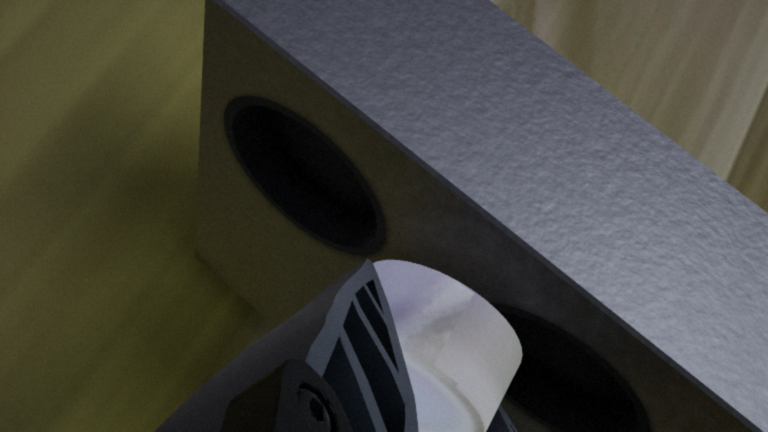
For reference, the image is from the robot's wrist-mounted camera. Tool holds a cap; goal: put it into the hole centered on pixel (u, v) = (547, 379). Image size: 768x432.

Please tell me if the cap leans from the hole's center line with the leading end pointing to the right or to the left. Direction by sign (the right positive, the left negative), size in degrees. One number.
-7.3
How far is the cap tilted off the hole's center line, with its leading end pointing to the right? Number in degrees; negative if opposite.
-7.3
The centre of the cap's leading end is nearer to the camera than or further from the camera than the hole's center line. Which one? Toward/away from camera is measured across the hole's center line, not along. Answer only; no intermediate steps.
Nearer
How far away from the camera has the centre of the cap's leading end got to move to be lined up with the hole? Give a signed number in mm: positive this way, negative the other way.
7.5
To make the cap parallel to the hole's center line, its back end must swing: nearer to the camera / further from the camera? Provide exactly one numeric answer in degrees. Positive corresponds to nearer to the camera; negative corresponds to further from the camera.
-1.4
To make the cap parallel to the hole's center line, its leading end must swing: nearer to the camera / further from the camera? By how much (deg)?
1.4° nearer
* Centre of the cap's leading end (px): [441, 316]
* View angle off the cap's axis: 64.5°
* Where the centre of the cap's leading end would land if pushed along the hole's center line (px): [461, 290]
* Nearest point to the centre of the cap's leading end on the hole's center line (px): [529, 406]
